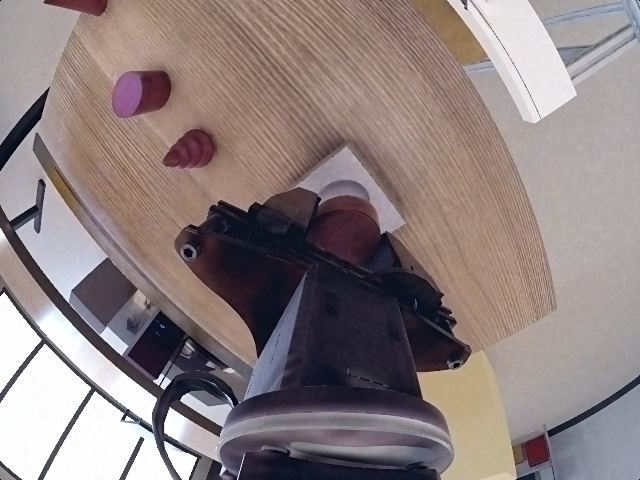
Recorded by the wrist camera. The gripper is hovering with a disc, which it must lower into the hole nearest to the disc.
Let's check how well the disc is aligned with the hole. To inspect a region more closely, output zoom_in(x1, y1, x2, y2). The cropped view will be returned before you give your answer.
zoom_in(240, 110, 430, 300)
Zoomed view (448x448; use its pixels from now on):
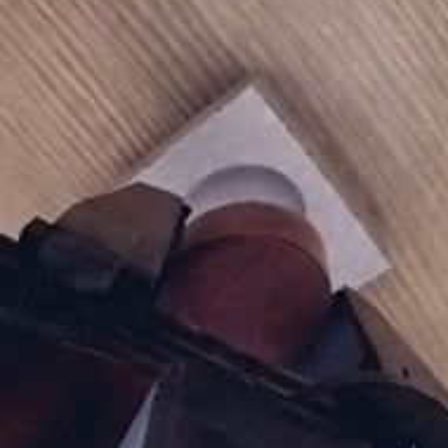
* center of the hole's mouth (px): (238, 224)
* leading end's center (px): (239, 276)
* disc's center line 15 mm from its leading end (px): (234, 311)
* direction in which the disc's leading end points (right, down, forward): [0.13, -0.51, 0.85]
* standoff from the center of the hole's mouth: 55.0 mm
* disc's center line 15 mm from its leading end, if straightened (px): (233, 311)
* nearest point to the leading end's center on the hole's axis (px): (217, 318)
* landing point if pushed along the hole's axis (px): (255, 191)
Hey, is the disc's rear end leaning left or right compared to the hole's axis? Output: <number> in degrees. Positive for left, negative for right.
-1
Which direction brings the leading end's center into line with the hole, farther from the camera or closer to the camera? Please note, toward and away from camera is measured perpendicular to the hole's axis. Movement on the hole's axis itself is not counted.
farther
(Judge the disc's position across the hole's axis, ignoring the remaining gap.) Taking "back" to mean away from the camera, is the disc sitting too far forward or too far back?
too far forward
